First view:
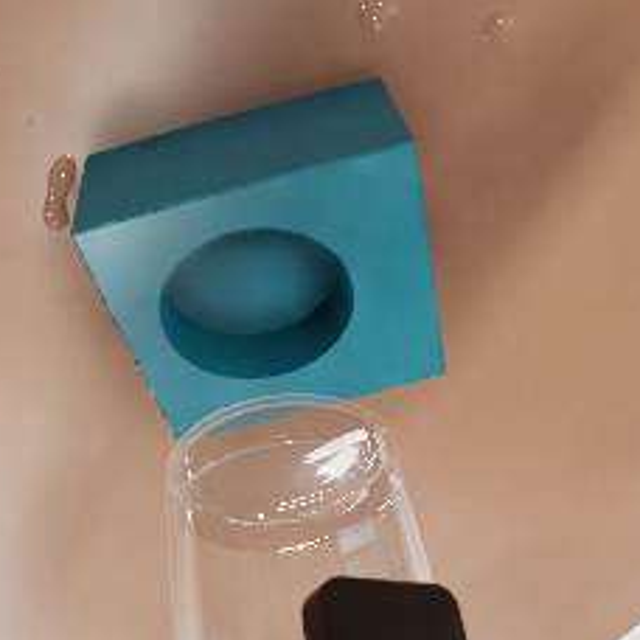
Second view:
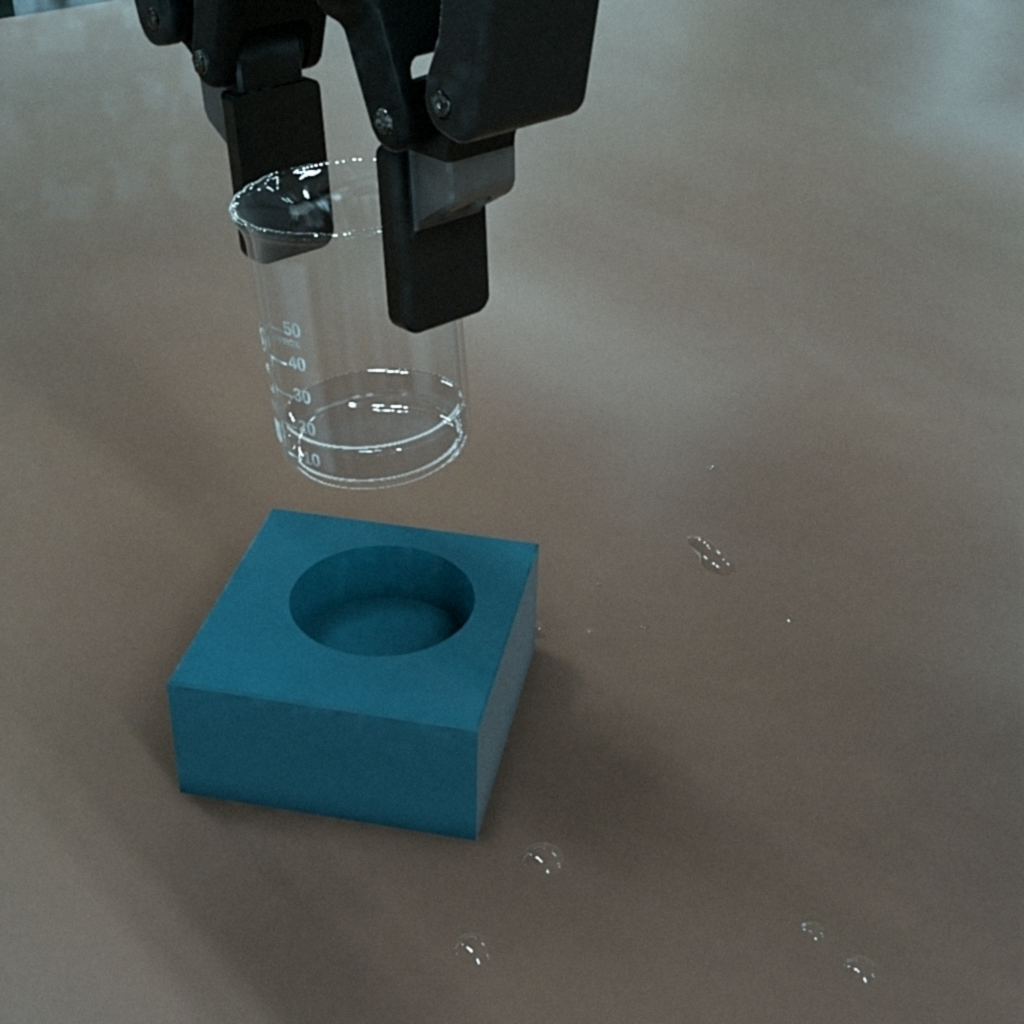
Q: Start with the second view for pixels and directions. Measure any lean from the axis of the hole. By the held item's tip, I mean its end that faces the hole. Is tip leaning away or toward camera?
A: toward

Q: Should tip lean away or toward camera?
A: away

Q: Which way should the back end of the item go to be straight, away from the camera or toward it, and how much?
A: Toward the camera, 3.5 degrees.

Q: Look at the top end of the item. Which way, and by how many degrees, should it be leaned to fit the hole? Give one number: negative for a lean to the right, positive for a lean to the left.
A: -5.2°

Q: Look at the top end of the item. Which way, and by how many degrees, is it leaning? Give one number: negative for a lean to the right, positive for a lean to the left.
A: +5.2°
